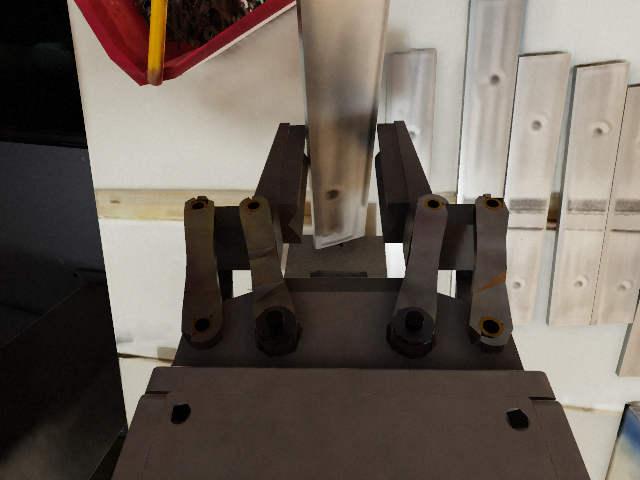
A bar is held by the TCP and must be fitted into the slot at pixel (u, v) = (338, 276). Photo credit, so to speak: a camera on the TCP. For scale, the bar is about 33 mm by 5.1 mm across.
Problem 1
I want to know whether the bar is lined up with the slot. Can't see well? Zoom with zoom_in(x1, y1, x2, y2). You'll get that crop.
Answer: zoom_in(200, 50, 480, 330)
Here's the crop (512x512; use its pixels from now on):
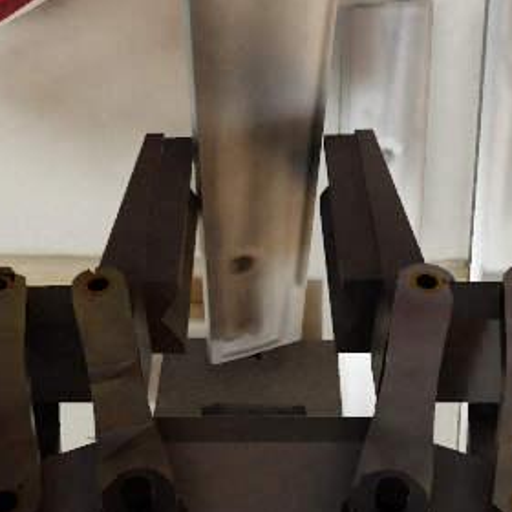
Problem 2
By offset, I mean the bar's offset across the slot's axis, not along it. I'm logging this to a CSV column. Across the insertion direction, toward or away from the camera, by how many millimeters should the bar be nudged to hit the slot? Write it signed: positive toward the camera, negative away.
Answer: 18.9
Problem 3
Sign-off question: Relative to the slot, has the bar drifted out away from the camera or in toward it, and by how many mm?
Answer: Out away from the camera, 18.9 mm
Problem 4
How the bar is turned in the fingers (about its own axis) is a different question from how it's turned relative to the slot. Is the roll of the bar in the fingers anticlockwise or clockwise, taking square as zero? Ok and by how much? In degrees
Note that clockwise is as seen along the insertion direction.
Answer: anticlockwise, 19.7°
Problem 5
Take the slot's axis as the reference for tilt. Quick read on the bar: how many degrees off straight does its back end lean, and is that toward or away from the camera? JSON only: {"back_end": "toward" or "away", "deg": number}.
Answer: {"back_end": "toward", "deg": 9.1}
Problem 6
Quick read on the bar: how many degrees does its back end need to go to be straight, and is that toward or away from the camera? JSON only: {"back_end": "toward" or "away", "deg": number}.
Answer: {"back_end": "away", "deg": 9.1}
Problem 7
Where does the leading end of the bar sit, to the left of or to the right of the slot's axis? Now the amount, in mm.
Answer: right, 0.5 mm
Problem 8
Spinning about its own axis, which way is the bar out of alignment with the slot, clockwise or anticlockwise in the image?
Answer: It's out anticlockwise.
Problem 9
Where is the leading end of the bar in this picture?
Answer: [254, 347]
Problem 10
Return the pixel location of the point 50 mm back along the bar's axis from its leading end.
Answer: [256, 248]
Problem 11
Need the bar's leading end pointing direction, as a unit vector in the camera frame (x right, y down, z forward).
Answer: [0.03, 0.58, 0.82]
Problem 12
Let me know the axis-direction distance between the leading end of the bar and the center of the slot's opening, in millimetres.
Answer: 13.2 mm
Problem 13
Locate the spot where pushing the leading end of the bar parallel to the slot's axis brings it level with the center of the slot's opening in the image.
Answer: [254, 372]
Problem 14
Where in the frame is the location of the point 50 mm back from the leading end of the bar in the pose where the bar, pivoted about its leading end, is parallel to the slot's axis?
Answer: [254, 230]
